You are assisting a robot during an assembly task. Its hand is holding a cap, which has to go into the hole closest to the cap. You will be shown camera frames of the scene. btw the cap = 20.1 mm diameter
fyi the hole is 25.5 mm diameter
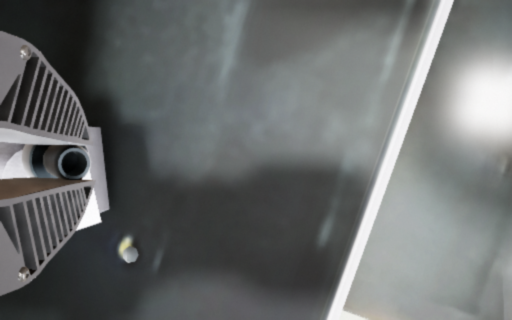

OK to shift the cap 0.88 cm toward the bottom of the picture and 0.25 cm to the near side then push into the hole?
Not yet. Swing the cap's rear end 4.3° toward the top of the picture and 8.4° to the far side, pivoting on its leading end. Then make that move, and push it straight in.
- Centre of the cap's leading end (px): (51, 157)
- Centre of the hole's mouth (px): (38, 180)
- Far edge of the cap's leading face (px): (79, 158)
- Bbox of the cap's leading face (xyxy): [20, 128, 79, 185]
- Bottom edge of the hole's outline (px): (36, 216)
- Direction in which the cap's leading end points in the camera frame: [-0.54, -0.07, 0.84]
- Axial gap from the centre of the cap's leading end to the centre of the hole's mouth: 0.42 cm
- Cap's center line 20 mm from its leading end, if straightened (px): (74, 157)
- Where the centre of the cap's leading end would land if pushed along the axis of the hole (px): (46, 157)
